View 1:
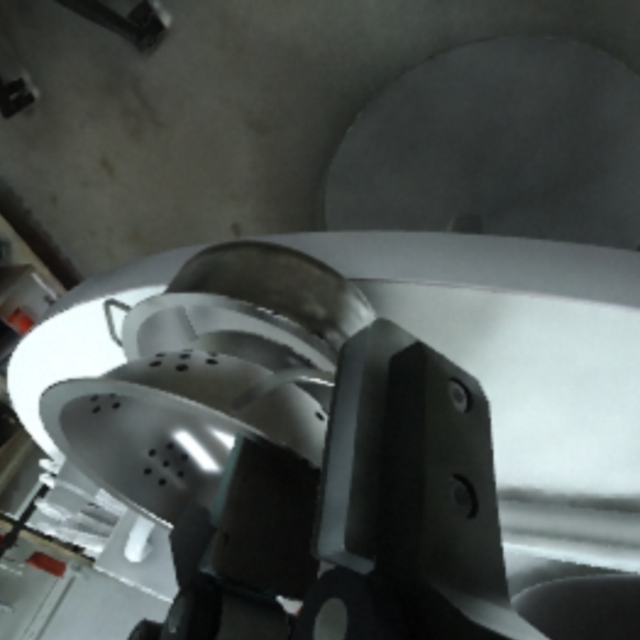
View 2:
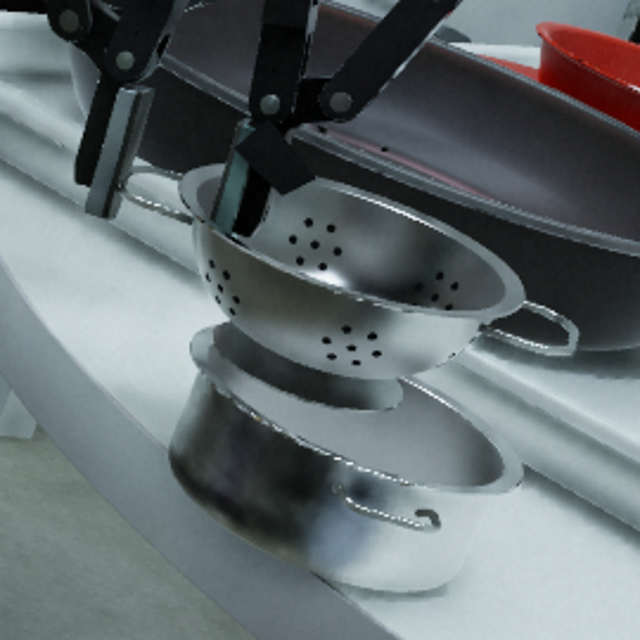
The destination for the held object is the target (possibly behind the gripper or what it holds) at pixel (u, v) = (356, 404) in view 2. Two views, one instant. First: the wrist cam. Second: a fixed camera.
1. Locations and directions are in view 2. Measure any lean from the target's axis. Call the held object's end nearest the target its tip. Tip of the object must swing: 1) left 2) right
1

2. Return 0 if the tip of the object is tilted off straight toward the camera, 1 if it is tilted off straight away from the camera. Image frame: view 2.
1

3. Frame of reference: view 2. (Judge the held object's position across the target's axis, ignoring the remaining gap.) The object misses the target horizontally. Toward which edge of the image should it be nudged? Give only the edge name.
right

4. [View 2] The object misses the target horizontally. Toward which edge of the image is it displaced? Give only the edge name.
left
